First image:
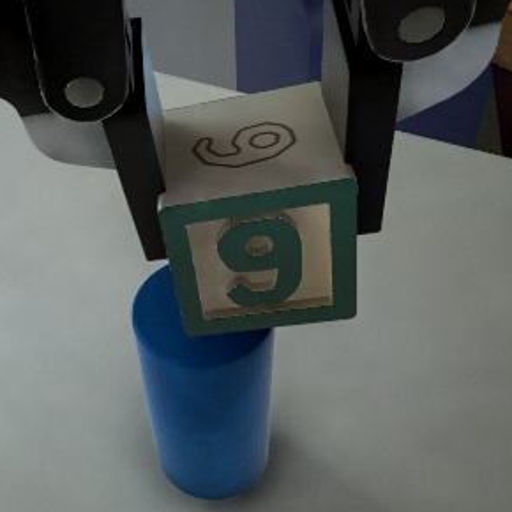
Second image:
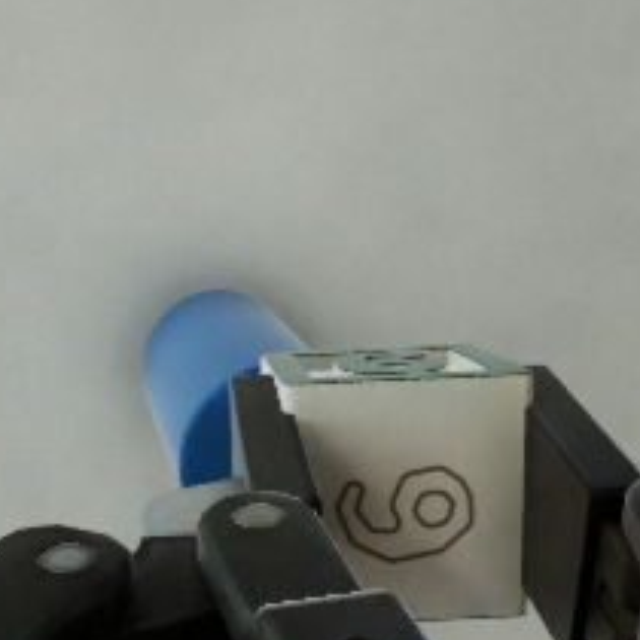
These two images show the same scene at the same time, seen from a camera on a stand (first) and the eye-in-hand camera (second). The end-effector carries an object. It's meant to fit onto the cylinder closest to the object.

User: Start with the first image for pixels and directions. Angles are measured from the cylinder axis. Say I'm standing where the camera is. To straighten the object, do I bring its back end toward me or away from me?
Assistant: Toward

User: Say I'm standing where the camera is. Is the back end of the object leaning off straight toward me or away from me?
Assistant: Away

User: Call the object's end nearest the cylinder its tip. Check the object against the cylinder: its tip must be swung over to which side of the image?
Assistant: Left

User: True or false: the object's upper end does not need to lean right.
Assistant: false

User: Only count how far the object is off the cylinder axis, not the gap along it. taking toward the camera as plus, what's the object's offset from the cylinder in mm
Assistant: -3.2 mm

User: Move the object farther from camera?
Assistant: No

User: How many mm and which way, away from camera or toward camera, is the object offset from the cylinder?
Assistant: 3.2 mm away from the camera.

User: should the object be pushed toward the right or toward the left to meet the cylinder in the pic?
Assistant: toward the left

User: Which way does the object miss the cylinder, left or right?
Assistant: right
